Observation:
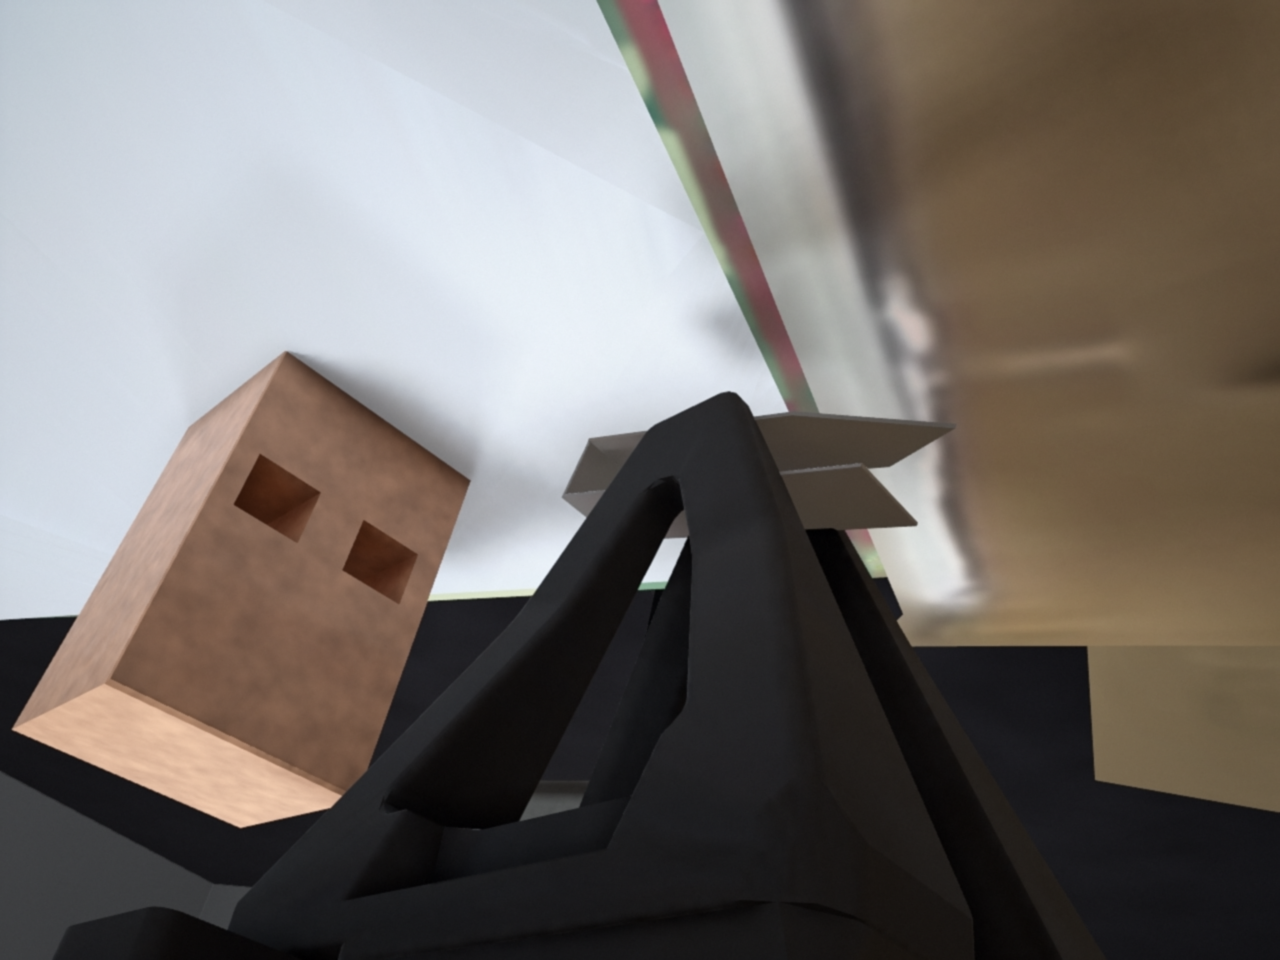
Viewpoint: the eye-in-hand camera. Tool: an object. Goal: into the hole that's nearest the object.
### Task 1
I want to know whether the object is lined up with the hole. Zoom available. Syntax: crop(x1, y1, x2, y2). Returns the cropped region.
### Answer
crop(220, 390, 700, 870)
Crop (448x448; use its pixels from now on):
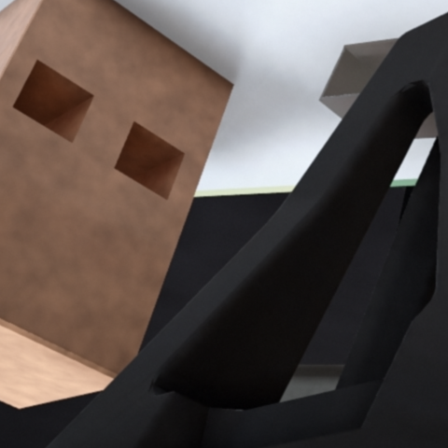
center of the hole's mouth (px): [150, 160]
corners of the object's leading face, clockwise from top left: [344, 44], [393, 87], [368, 141], [317, 100]
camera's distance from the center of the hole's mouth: 20.4 cm
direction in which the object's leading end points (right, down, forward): [-0.67, 0.06, 0.74]
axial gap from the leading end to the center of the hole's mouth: 62 mm
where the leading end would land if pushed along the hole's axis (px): [143, 189]
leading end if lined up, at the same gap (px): [361, 60]
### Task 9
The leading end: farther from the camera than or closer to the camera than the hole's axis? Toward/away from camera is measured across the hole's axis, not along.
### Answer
closer
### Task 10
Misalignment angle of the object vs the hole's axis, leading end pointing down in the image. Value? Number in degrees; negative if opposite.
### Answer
-12.0
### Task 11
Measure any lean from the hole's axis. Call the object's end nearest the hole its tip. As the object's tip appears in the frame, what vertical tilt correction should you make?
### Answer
Tip tilted down
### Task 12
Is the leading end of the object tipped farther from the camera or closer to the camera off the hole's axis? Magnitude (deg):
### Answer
10.1° farther
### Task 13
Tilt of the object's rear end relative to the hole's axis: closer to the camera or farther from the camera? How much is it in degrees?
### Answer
10.1° closer
